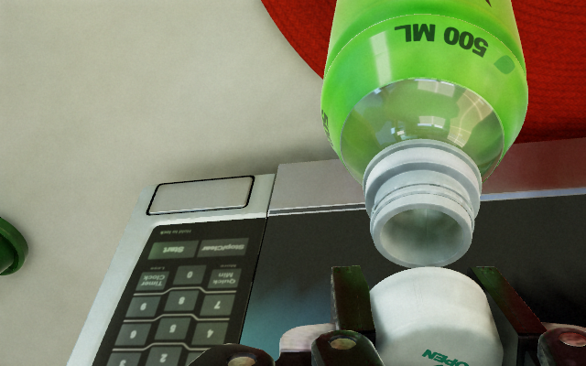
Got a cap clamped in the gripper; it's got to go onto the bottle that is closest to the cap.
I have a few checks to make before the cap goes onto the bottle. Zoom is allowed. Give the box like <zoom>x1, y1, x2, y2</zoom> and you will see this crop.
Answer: <zoom>296, 76, 586, 366</zoom>
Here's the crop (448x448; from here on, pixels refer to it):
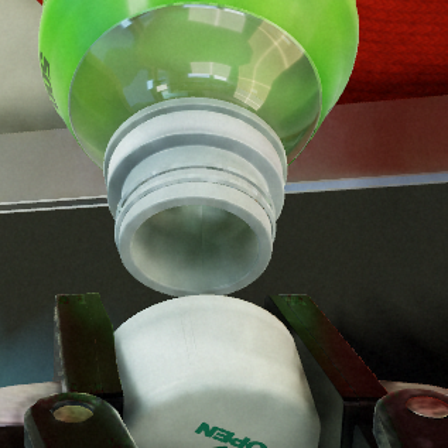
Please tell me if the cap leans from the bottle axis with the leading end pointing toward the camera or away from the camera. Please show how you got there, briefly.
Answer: If it were straight, the cap would be seen about 53° from end-on
It's seen about 46° from end-on
Its back end leans 53 - 46 = 7° toward the camera, so its leading end points away from the camera
Answer: Away
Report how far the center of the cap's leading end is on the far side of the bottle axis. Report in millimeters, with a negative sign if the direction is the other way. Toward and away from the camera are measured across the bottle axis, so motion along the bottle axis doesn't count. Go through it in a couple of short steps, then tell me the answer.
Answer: Leading end at (194, 366), bottle at (194, 250)
Gap along the axis ≈ 25.3 mm
Pushed straight on, it lands at (194, 242)
Its miss has a component of 8.3 px toward the camera
Scale that way ≈ 4.12 px/mm
Offset = 8.3 / 4.12 = 2.0 mm
Answer: -2.0
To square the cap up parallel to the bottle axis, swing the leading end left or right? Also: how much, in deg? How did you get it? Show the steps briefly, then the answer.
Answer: Leading end at (194, 366)
10 mm back along its center line: (205, 417)
If it were straight, that would be at (195, 423)
The difference has a component of 11.0 px right
At about 7.2 px/mm, that's 11.0 / 7.2 = 1.5 mm
Its back end leans asin(1.5 / 10) = 9° that way, so its leading end points left
Answer: Right, 9 degrees
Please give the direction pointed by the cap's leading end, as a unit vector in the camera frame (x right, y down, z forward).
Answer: [0.00, -0.57, 0.82]
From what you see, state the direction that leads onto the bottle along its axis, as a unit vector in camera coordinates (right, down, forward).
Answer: [0.13, -0.67, 0.73]
